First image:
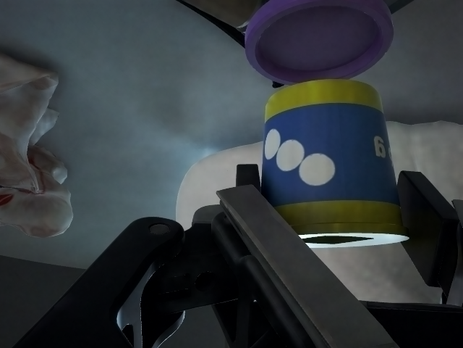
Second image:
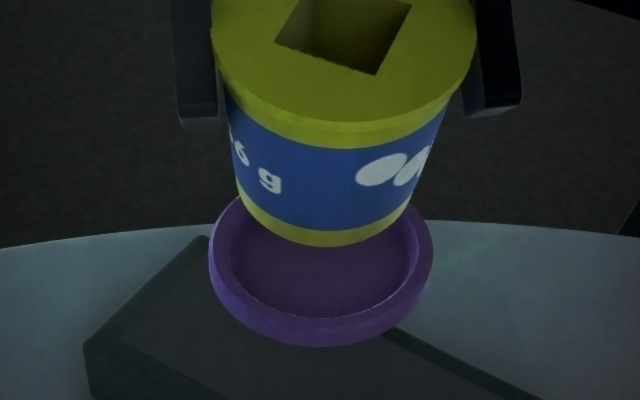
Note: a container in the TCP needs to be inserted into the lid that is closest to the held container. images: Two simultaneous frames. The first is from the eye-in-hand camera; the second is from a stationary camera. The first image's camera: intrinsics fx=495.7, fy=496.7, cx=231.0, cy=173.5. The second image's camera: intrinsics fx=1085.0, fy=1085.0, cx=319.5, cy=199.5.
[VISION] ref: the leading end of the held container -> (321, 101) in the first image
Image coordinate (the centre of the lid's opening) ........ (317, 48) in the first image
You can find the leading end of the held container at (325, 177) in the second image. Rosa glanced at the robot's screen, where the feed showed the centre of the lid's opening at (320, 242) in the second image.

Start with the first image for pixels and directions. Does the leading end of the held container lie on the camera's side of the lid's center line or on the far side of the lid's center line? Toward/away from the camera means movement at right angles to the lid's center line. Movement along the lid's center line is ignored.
far side
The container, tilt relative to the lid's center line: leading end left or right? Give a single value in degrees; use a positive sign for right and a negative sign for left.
1
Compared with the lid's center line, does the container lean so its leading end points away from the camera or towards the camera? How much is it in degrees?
towards, 9°
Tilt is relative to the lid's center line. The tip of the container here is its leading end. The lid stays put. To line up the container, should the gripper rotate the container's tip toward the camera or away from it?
Rotate the tip 9° away from the camera.
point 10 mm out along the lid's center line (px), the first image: (319, 72)
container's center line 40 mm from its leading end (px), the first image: (328, 219)
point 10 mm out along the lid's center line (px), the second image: (322, 211)
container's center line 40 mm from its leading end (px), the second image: (337, 42)
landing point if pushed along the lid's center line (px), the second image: (322, 244)
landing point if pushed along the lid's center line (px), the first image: (317, 49)
